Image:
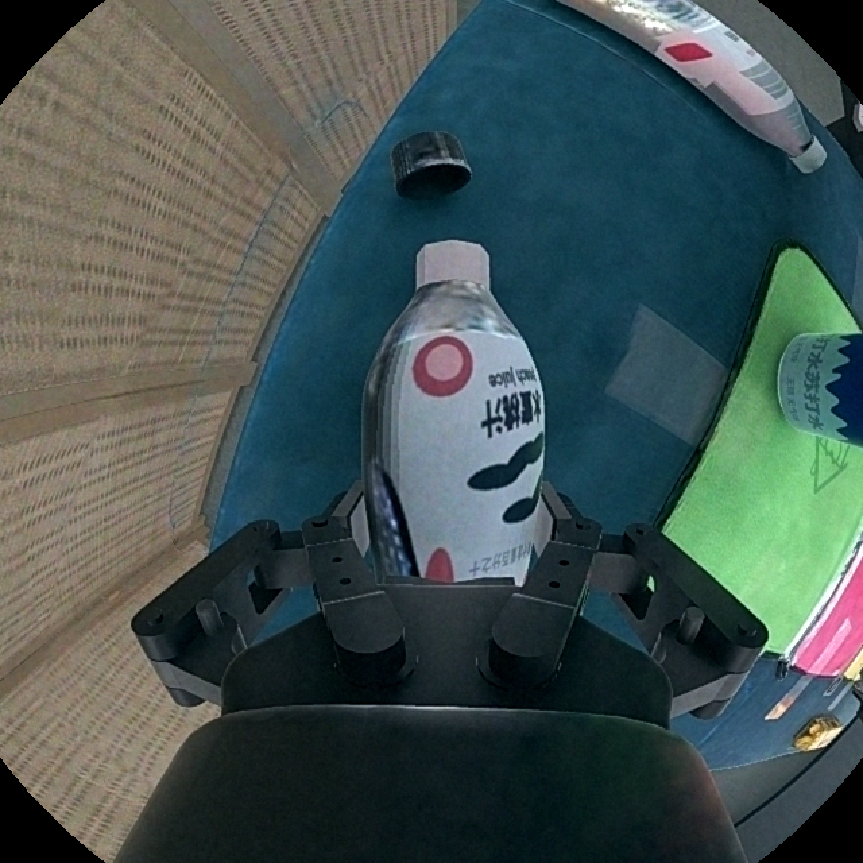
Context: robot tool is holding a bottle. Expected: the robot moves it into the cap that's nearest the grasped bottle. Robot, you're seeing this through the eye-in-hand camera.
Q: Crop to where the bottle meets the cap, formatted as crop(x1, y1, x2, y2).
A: crop(280, 80, 760, 560)
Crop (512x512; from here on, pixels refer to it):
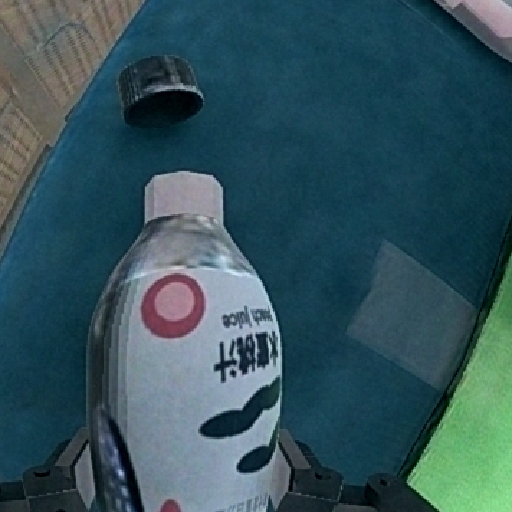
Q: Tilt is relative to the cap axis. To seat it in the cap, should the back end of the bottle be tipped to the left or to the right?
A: right
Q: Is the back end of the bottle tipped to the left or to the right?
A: left
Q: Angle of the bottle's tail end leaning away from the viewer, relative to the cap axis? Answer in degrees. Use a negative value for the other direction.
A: -7
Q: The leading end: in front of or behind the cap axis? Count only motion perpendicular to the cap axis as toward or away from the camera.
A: in front
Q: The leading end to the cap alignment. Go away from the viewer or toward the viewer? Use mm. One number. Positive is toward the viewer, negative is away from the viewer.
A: -7.7
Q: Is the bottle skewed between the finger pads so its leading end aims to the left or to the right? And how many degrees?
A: 0°
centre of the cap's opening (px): (163, 110)
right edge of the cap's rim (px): (199, 102)
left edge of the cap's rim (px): (128, 119)
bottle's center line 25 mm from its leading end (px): (184, 251)
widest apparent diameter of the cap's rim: 73 px
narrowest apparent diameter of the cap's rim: 32 px
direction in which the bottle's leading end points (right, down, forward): [0.00, -1.00, -0.08]
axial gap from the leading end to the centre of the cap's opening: 37.4 mm
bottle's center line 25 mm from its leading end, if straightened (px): (198, 251)
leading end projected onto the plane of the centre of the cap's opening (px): (161, 101)
